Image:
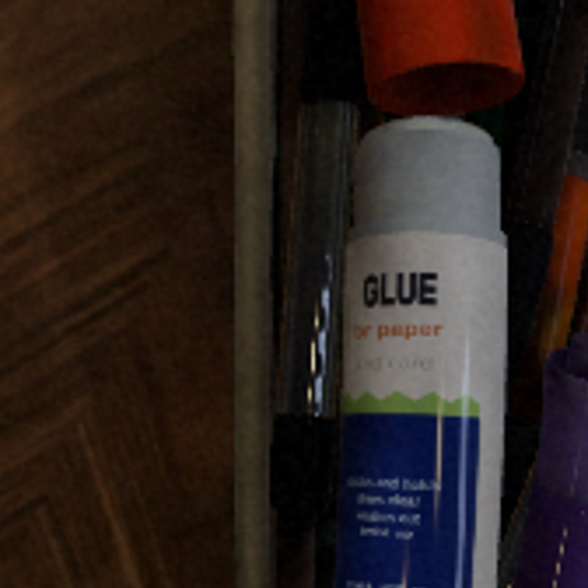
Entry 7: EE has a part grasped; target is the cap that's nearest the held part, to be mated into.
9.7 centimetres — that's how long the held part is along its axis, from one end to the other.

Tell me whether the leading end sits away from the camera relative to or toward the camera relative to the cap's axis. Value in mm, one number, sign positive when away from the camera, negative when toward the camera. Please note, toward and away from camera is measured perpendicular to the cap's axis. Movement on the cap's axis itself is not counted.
-3
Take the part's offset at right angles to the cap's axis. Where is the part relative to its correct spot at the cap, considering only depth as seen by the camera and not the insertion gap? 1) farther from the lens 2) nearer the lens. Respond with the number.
2
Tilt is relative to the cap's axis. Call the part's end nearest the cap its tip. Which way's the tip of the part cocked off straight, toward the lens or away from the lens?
Away
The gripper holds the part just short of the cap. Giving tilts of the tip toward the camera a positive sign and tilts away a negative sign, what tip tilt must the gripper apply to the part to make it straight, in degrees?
+3°
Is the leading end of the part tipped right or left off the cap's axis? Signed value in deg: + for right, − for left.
7
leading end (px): (427, 137)
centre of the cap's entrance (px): (447, 90)
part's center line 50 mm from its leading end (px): (427, 431)
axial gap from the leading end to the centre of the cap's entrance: 10 mm
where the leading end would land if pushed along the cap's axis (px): (419, 86)
